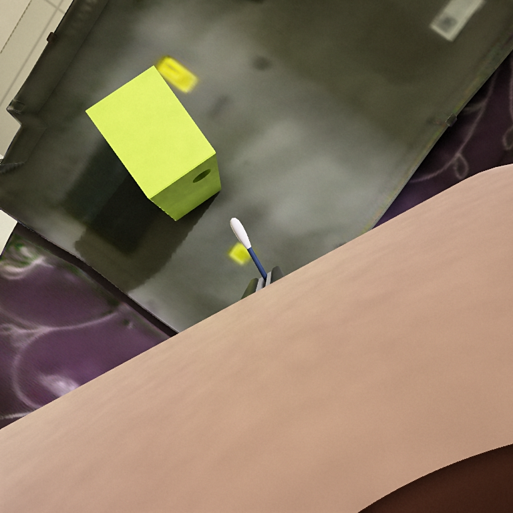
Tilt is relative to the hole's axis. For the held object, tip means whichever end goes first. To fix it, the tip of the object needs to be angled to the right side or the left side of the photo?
It needs to be angled to the left side.
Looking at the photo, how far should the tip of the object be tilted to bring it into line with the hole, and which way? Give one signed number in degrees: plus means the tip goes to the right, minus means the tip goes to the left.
-6.2°
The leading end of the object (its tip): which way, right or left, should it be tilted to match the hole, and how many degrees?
Left, 6.2°
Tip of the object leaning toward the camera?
Yes
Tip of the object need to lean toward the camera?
No
